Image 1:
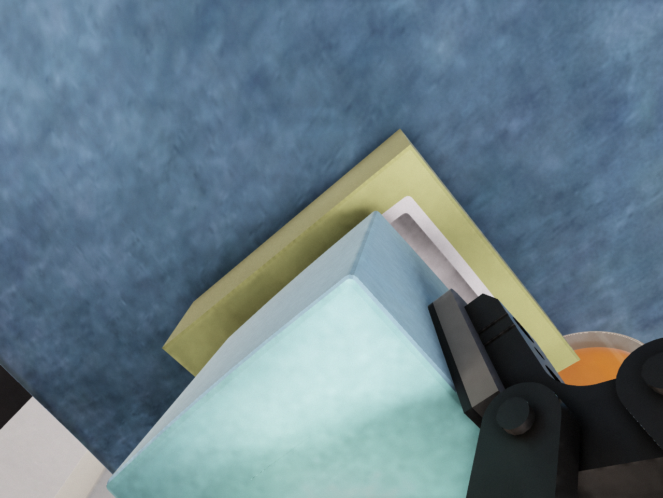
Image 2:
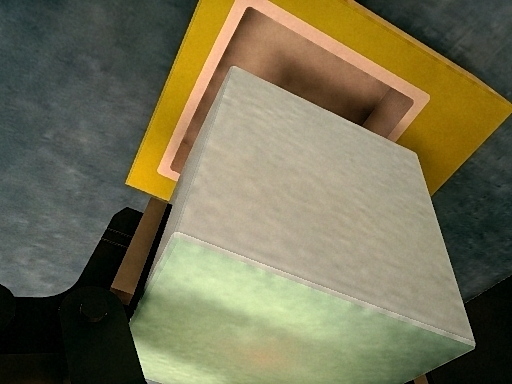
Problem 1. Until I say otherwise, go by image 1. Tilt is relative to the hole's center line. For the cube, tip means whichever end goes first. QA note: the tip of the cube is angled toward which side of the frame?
Right

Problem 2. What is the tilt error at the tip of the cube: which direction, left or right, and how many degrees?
Right, 5°

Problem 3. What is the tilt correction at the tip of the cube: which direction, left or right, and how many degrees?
Left, 5°

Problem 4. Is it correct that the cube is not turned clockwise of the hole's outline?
Yes

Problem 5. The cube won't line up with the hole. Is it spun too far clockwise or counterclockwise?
It's spun 2° too far counterclockwise.

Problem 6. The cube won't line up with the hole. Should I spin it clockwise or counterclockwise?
Spin it 2° clockwise.

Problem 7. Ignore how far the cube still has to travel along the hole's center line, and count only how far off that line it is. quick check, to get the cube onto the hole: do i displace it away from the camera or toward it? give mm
away from the camera, 6.8 mm

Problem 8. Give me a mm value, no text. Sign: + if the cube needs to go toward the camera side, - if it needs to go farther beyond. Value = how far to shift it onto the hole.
-6.8

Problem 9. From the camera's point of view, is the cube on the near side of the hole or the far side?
The near side.

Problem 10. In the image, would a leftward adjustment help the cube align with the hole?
No

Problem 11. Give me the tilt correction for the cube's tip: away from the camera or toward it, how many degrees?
Toward the camera, 8°

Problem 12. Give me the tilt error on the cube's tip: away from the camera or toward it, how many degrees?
Away from the camera, 8°
